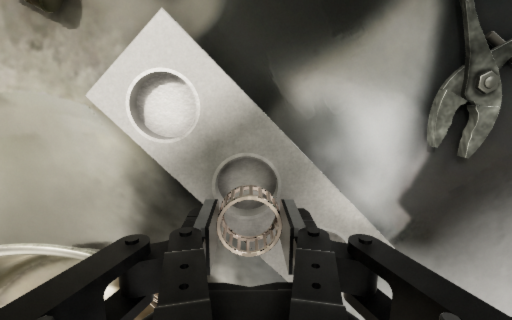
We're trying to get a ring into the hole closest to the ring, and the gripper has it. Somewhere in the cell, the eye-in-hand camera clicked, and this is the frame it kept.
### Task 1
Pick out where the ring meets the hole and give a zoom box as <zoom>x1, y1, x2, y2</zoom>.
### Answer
<zoom>160, 110, 320, 270</zoom>
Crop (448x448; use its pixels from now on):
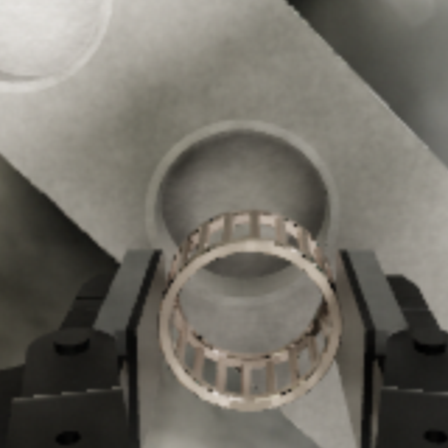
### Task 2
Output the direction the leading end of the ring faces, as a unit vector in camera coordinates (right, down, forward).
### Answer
[-0.02, -0.22, 0.98]
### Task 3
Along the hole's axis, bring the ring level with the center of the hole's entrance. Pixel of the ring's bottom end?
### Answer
(251, 261)
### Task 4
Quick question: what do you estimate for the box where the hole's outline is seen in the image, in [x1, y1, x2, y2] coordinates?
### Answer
[154, 129, 330, 297]
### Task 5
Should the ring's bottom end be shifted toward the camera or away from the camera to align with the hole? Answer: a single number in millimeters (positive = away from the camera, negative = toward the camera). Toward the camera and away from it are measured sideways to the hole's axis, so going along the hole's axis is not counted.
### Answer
-10.4
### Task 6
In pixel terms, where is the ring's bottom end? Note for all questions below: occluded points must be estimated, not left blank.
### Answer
(250, 288)
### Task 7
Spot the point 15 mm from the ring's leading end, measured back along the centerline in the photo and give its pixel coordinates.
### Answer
(250, 320)
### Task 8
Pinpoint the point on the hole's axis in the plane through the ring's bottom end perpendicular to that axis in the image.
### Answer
(240, 238)
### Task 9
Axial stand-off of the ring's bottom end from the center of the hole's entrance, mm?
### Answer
14.9 mm
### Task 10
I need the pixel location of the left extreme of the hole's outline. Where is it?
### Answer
(154, 210)
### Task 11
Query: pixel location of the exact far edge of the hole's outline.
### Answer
(238, 297)
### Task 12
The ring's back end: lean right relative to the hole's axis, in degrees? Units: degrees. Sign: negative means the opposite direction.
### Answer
+1
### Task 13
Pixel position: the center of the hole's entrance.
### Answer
(242, 215)
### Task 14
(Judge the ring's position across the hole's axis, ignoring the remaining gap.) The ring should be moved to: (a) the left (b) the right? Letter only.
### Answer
a
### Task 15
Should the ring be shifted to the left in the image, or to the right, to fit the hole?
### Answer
It should be shifted to the left.
